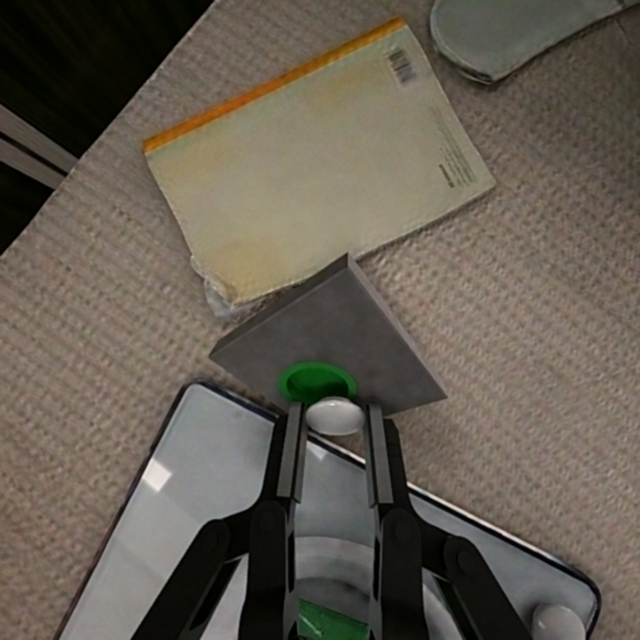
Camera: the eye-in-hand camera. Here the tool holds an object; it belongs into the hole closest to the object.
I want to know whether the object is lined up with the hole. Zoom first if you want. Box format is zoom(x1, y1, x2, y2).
zoom(250, 300, 430, 480)
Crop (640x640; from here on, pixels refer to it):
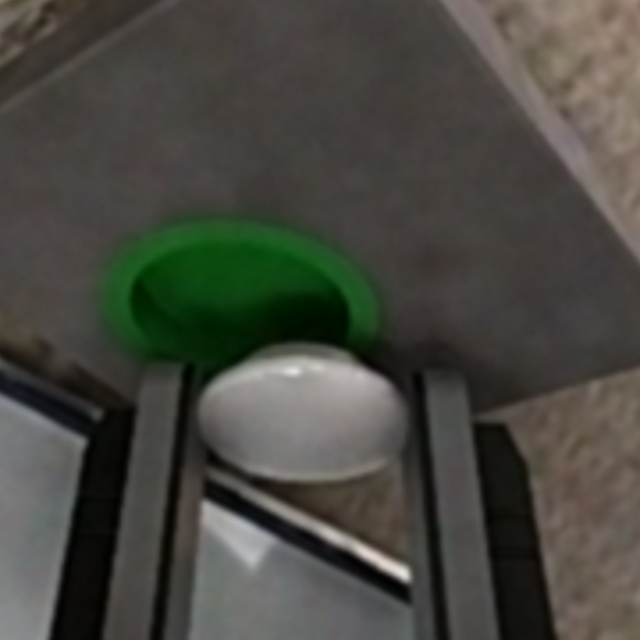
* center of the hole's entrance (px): (238, 314)
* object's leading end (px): (303, 382)
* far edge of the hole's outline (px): (236, 376)
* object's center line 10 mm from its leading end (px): (302, 450)
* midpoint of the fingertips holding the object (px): (302, 440)
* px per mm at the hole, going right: 7.2
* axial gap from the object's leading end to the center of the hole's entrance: 3 mm
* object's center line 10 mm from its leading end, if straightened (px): (300, 449)
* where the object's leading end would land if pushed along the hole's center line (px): (304, 364)
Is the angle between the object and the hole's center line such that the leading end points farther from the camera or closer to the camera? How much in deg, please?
0.1 degrees closer
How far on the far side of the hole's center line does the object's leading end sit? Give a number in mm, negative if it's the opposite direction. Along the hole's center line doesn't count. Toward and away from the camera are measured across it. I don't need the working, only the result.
10
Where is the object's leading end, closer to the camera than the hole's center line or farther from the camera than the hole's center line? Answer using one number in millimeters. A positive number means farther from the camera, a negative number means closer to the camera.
10
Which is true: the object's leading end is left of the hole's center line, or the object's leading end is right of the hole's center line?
right
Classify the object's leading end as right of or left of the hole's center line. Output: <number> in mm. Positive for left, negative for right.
-10
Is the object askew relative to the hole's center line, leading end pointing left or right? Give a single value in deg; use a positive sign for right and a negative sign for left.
-1.6
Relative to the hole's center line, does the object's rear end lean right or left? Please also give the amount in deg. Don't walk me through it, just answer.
1.6 degrees right
